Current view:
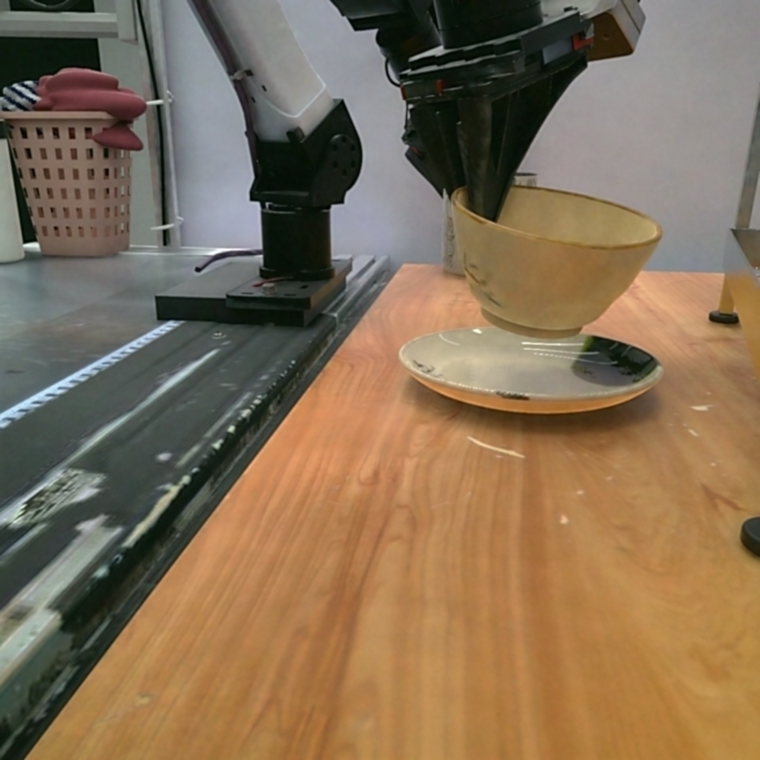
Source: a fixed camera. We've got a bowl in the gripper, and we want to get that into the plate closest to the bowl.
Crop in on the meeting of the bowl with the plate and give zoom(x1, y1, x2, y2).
zoom(250, 160, 720, 630)
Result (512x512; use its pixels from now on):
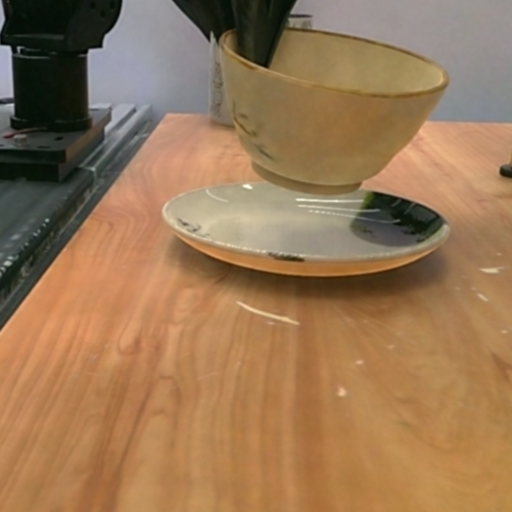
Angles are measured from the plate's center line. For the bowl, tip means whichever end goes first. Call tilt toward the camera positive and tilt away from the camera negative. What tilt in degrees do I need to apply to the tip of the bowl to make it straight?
+8°
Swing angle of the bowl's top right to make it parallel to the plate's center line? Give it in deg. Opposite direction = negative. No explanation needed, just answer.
-7
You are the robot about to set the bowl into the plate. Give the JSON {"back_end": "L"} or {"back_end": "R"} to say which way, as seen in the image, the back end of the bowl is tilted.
{"back_end": "R"}
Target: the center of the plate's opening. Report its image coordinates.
(301,214)
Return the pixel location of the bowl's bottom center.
(305,172)
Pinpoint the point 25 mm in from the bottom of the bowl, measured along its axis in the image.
(315,128)
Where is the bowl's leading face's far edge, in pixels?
(308,154)
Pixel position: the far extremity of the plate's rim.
(303,183)
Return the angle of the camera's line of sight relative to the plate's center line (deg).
74
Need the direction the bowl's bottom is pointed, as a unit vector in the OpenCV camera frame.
[-0.10, 0.88, 0.47]
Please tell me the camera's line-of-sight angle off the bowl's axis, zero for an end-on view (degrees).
69
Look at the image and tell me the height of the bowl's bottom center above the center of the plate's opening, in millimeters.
23.6
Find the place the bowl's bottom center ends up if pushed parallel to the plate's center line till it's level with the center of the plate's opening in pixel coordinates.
(302,215)
